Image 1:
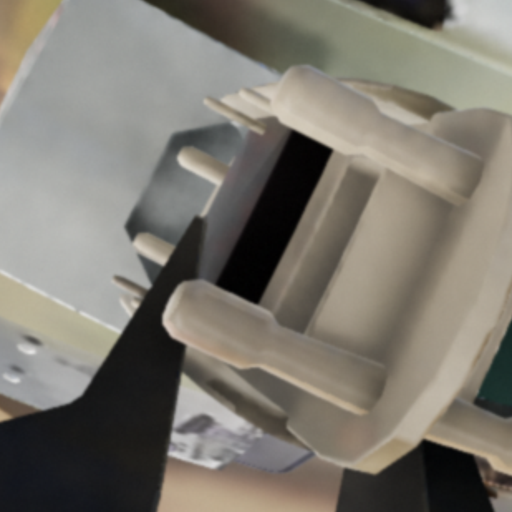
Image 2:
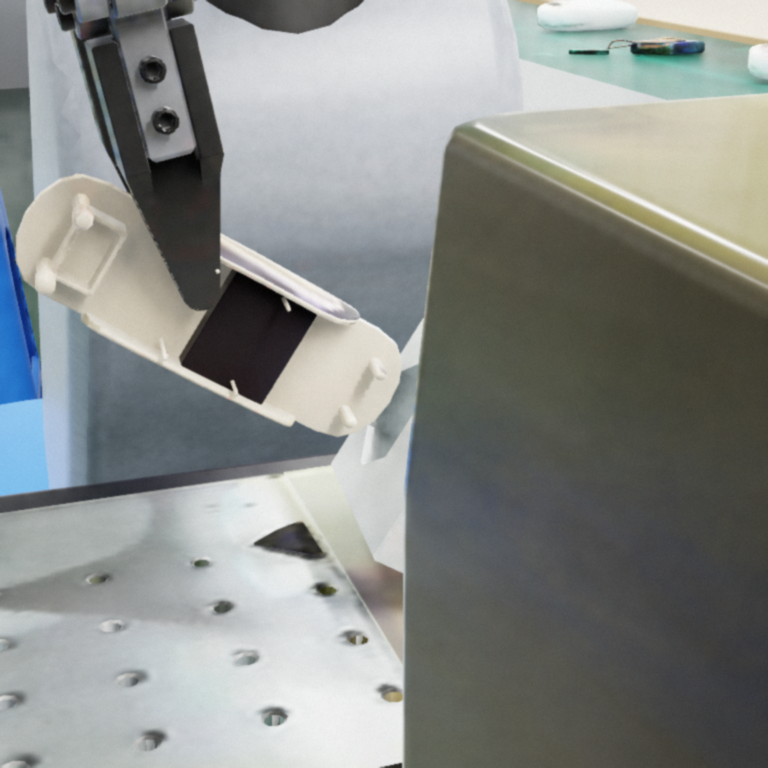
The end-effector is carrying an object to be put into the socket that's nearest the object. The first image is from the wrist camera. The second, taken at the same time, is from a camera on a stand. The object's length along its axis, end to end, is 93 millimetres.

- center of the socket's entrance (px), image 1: x=205, y=208
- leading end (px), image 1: x=205, y=221
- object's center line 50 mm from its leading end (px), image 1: x=299, y=252
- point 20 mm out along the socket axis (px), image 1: x=233, y=215
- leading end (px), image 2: x=388, y=401
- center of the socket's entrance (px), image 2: x=393, y=413
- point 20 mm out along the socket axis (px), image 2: x=322, y=377
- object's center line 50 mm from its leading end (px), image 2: x=204, y=305
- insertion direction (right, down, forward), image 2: [0.82, 0.42, 0.38]
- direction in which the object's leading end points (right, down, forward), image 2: [0.82, 0.43, 0.38]
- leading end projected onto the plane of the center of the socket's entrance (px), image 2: x=397, y=405
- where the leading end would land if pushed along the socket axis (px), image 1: x=202, y=220
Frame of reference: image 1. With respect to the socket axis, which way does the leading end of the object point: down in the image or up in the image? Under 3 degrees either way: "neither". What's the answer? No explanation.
neither
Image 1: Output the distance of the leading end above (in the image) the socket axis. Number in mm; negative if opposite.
-1.9
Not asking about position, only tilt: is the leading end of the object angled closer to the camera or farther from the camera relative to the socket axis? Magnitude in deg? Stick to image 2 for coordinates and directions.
0 degrees
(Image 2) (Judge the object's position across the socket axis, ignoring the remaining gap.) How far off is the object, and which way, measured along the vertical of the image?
1.9 mm toward the top
